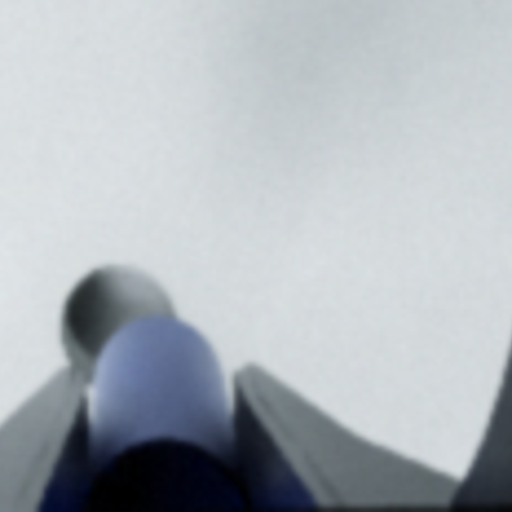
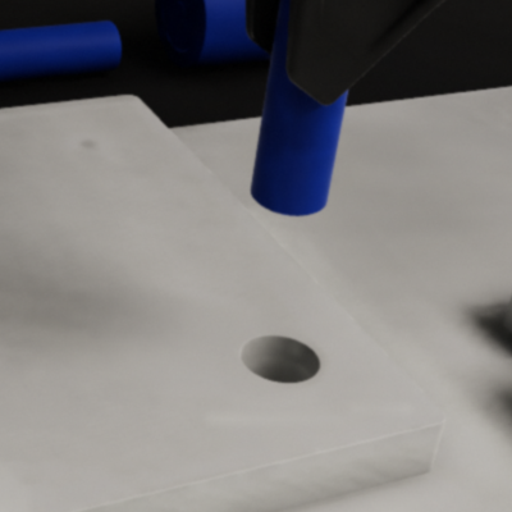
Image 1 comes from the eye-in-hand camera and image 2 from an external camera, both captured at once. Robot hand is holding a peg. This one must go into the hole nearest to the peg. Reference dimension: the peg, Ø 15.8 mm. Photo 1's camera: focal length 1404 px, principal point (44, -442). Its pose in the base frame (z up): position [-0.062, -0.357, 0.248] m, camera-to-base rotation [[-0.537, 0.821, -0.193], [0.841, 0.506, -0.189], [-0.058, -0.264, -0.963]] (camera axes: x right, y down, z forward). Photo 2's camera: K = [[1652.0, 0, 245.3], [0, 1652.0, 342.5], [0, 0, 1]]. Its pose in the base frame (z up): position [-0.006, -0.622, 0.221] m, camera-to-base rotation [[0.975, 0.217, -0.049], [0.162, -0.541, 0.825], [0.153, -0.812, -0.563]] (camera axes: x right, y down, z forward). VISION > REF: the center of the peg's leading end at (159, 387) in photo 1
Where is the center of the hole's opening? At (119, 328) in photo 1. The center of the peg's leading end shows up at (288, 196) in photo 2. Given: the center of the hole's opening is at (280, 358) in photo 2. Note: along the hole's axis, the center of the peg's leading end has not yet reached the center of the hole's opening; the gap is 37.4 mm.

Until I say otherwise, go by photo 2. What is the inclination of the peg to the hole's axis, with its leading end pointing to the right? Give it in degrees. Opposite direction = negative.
+1
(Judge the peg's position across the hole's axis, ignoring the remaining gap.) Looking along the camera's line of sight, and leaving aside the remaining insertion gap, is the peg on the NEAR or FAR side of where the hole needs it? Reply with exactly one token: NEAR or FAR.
FAR
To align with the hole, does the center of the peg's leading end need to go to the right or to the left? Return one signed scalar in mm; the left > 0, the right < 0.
-4.8
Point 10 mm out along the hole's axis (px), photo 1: (119, 347)
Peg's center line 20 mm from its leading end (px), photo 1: (162, 439)
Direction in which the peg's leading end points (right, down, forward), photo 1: [0.06, 0.29, 0.96]
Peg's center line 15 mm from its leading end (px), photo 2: (299, 131)
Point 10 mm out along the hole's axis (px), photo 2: (287, 320)
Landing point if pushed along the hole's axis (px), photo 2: (259, 346)
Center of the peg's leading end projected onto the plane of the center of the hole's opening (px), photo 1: (154, 309)
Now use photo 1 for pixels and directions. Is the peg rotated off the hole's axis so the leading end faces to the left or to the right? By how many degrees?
0°
